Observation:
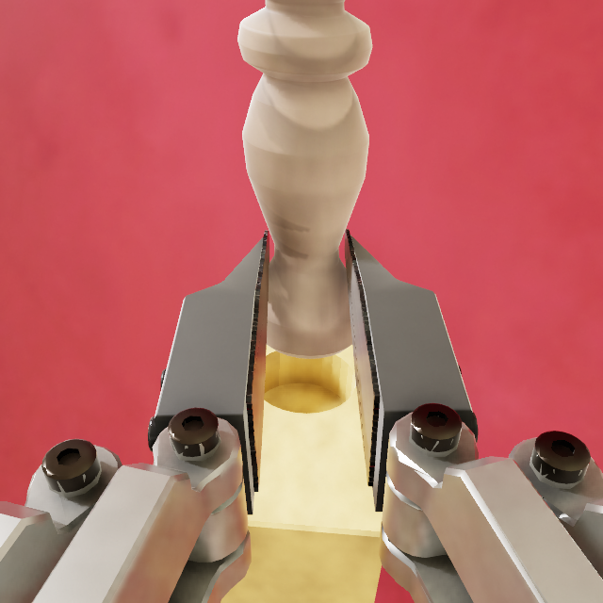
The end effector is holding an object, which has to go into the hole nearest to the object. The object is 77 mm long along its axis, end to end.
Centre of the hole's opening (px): (303,377)
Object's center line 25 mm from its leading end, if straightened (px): (312,232)
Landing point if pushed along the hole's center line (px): (303,404)
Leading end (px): (307,332)
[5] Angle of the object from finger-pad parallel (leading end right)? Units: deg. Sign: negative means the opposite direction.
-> -3
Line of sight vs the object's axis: 53°
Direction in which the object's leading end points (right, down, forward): [-0.03, 0.82, 0.57]
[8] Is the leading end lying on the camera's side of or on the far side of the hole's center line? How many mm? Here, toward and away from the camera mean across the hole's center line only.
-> 9 mm to the camera's side
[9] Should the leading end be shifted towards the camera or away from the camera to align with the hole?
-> Away
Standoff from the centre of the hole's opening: 22 mm
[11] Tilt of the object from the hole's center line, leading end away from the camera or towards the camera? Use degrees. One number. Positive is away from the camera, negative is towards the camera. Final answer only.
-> -2
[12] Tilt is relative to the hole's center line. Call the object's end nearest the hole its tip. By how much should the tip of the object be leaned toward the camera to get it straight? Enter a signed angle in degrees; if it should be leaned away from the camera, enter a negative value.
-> -2°
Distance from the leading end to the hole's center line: 9 mm
